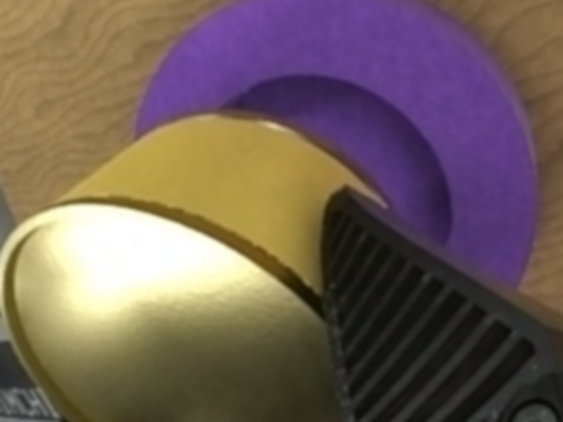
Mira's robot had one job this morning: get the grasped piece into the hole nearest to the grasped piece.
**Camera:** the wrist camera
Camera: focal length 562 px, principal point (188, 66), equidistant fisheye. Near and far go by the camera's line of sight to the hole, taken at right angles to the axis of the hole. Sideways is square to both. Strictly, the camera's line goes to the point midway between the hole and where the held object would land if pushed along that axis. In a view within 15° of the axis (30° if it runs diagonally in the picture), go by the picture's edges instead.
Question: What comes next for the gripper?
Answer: Swing the grasped piece's rear end 6.4° left, pivoting on its leading end. Shift the grasped piece 4 mm right. Then push it straight in.
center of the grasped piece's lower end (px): (246, 263)
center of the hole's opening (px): (311, 212)
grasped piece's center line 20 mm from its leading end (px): (209, 319)
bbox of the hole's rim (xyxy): [190, 75, 451, 327]
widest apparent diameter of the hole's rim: 274 px
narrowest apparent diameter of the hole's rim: 238 px
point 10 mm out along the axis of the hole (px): (298, 228)
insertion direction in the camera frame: [0.52, -0.20, 0.83]
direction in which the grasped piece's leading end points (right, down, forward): [0.45, -0.29, 0.85]
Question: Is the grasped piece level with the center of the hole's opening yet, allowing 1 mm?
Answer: no
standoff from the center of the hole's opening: 34 mm
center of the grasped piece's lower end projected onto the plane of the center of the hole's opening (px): (301, 202)
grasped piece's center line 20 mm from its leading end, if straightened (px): (201, 310)
